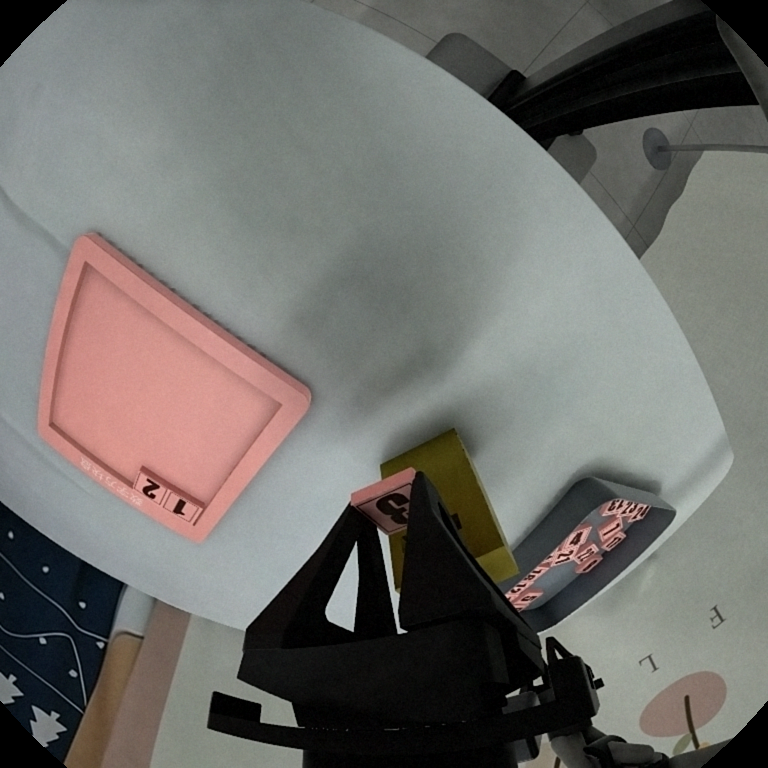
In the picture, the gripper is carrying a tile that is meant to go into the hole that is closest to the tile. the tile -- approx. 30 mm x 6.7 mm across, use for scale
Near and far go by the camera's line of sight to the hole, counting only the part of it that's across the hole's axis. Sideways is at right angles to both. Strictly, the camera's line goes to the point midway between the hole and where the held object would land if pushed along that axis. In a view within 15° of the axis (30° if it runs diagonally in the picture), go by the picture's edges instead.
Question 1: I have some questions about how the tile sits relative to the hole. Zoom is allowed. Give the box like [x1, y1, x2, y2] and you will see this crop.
[350, 460, 490, 600]
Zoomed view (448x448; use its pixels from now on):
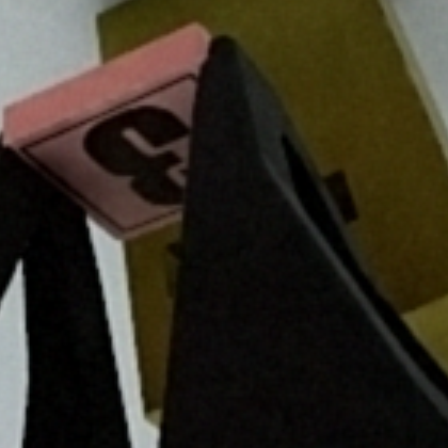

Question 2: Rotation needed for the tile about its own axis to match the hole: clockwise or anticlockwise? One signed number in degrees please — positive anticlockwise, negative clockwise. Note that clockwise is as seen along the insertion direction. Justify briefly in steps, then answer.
Across its leading end, its midline runs from (117, 224) to (300, 151)
Matched to the hole, that would run from (118, 229) to (298, 146)
So it's rolled about 4° clockwise
So: +4

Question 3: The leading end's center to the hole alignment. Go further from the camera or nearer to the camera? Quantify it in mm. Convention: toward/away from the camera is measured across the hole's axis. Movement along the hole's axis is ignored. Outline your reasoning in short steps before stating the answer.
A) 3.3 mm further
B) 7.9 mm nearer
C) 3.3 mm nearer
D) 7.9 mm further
Leading end at (206, 190), hole at (256, 235)
Gap along the axis ≈ 25.2 mm
Pushed straight in, it lands at (275, 267)
Its miss has a component of 37.3 px nearer to the camera
Scale that way ≈ 4.71 px/mm
Offset = 37.3 / 4.71 = 7.9 mm
So: D

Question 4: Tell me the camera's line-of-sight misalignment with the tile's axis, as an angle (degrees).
40

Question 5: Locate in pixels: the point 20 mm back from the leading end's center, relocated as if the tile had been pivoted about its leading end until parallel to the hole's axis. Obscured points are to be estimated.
(140, 113)
